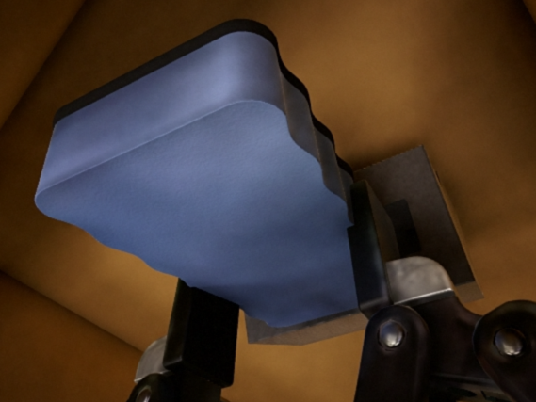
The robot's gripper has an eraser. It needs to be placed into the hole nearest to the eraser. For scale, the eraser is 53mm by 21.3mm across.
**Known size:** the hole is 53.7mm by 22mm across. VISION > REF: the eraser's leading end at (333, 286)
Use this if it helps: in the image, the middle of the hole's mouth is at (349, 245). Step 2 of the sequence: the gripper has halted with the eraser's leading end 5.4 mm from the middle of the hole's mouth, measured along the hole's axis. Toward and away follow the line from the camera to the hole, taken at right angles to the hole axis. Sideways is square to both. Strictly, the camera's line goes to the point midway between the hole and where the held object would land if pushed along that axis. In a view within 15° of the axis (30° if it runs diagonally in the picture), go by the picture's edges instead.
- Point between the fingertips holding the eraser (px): (284, 229)
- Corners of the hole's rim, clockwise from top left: (287, 240), (405, 197), (423, 250), (296, 289)
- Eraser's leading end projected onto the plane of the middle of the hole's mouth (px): (338, 288)
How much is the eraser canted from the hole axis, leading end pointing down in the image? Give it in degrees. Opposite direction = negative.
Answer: 9.3
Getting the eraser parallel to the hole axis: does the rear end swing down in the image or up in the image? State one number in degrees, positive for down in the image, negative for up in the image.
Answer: 9.3
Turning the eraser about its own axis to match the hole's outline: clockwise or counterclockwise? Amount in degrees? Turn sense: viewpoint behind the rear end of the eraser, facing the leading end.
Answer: Clockwise, 0.7°
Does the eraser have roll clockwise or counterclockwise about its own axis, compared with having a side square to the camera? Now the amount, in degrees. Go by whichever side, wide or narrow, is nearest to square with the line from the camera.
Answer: Clockwise, 34.7°
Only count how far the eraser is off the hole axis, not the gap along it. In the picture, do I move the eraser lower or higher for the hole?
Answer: Move it higher in the picture.
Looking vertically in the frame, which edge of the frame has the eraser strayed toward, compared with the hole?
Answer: The bottom edge
